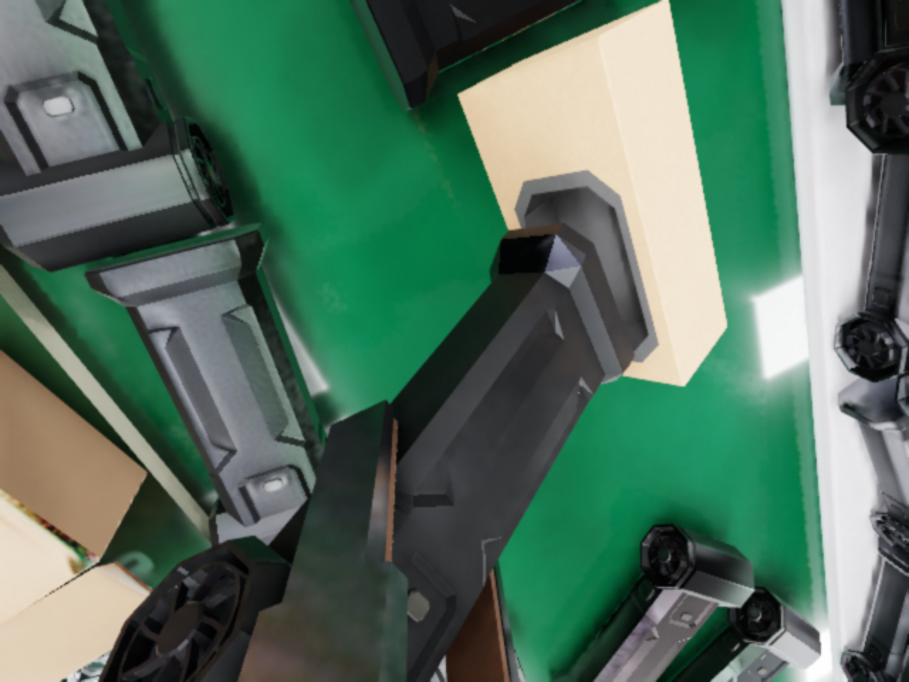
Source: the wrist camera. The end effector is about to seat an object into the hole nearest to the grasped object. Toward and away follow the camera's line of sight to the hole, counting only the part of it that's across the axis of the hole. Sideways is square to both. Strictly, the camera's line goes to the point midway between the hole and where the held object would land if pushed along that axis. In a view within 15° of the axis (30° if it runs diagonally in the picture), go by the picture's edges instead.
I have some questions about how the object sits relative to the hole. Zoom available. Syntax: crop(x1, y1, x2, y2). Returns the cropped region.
crop(349, 110, 909, 670)
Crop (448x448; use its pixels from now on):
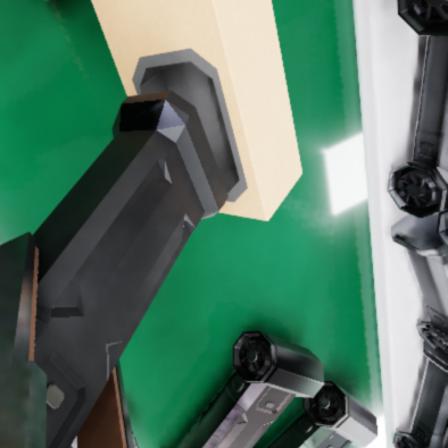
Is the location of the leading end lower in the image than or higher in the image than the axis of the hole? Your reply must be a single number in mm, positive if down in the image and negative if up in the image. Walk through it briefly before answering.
Leading end at (176, 153), hole at (188, 132)
Gap along the axis ≈ 12.9 mm
Pushed straight in, it lands at (191, 138)
Its miss has a component of 6.4 px down in the image
Scale that way ≈ 2.23 px/mm
Offset = 6.4 / 2.23 = 2.9 mm
Answer: 2.9
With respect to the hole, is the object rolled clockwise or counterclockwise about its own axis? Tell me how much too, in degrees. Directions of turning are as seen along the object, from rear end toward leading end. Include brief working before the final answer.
Across its leading end, its midline runs from (143, 153) to (214, 153)
Matched to the hole, that would run from (143, 153) to (213, 153)
So it's rolled about 1° clockwise
Answer: Clockwise, 1°
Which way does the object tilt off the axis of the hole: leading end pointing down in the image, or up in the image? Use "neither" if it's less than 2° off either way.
Up
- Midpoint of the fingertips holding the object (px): (57, 304)
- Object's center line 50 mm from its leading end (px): (117, 238)
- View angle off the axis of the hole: 46°
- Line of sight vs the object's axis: 49°
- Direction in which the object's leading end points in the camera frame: [0.55, -0.67, 0.49]
